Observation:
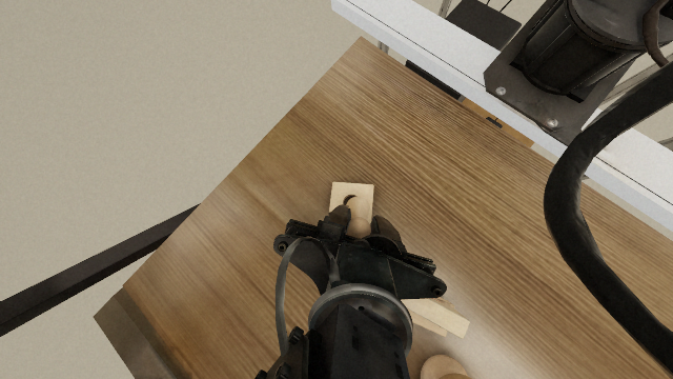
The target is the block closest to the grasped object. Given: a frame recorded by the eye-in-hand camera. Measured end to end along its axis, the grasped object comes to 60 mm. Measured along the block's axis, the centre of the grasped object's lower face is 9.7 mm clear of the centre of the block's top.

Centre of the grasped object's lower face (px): (357, 207)
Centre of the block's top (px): (351, 202)
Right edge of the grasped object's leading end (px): (370, 207)
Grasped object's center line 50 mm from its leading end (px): (358, 229)
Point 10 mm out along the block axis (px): (350, 201)
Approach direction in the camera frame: [0.10, 0.20, 0.97]
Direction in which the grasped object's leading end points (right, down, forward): [0.09, -0.27, 0.96]
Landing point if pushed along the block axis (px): (358, 208)
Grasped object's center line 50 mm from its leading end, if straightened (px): (357, 200)

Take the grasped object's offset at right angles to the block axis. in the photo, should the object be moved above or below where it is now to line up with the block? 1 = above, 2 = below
1

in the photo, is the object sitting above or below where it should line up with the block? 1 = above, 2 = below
2

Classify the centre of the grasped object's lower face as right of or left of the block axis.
Right

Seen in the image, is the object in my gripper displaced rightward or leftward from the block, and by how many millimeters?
Rightward, 7.1 mm

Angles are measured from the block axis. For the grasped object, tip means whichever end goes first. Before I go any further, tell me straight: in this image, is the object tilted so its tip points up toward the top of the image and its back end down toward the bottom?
Yes
